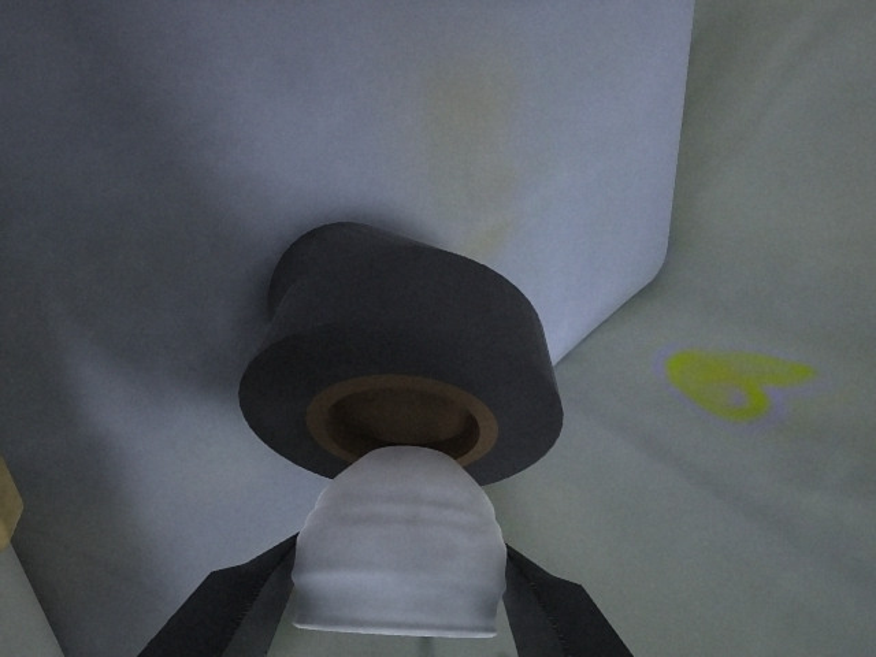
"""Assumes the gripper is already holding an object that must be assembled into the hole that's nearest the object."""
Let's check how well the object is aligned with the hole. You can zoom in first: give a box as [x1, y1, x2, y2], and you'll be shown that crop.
[200, 297, 560, 657]
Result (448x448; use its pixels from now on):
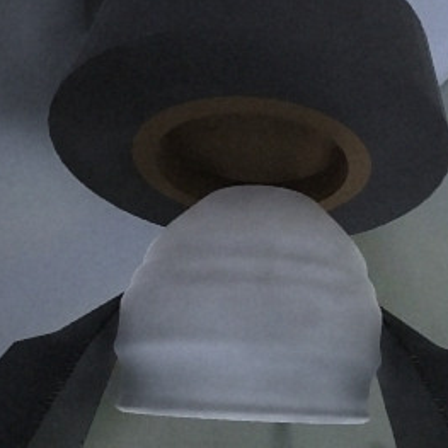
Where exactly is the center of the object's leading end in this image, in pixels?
(262, 204)
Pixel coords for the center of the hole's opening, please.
(252, 169)
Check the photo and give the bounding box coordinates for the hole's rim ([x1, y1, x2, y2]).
[155, 112, 348, 211]
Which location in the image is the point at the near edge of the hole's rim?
(256, 112)
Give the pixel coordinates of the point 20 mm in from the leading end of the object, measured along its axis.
(255, 285)
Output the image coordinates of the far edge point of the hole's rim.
(248, 211)
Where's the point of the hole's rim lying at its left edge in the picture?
(155, 161)
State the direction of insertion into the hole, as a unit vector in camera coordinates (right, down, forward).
[0.03, -0.70, 0.71]
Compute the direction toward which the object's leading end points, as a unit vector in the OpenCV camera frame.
[0.04, -0.78, 0.63]
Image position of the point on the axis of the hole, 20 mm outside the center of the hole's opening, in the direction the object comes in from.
(244, 239)
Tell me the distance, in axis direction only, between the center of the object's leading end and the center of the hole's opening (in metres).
0.0100
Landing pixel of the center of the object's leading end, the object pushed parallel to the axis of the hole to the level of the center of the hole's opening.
(265, 171)
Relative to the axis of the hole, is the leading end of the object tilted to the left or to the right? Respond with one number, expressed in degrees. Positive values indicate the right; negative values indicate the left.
0
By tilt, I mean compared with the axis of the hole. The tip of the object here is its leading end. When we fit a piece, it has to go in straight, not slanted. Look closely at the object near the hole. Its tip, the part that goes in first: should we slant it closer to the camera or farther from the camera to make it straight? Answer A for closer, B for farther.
B
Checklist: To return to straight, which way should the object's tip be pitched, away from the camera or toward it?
The tip should be pitched 6° away from the camera.
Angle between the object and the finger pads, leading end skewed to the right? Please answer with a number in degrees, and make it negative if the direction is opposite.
+1
